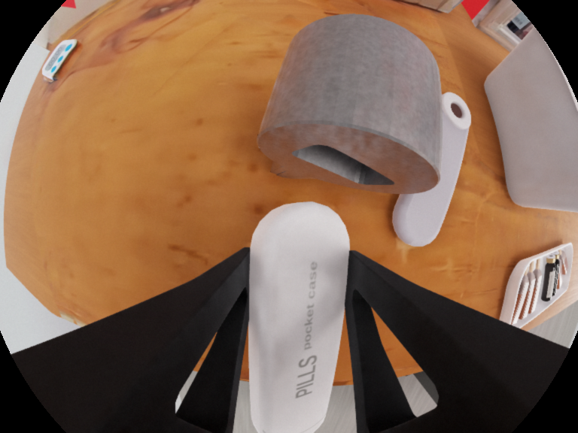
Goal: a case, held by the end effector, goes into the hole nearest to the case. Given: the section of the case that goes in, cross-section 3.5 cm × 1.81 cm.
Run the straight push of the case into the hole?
Not yet. Swing the case's rear end 11 degrees left, pivoting on its leading end. Move the case 12 mm right and 2 mm towards the camera. Then slide it straight in.

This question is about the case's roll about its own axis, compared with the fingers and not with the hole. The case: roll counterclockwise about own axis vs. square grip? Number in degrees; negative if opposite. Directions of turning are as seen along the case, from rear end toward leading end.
-29

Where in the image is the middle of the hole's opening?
(346, 168)

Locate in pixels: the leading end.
(304, 202)

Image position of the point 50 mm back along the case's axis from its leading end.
(296, 333)

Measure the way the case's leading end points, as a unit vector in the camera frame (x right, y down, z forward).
[0.05, -1.00, 0.05]

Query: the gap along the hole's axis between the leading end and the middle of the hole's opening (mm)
15 mm

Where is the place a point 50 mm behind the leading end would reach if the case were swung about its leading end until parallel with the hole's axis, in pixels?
(272, 327)

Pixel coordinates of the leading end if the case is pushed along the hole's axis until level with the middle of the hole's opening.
(313, 162)
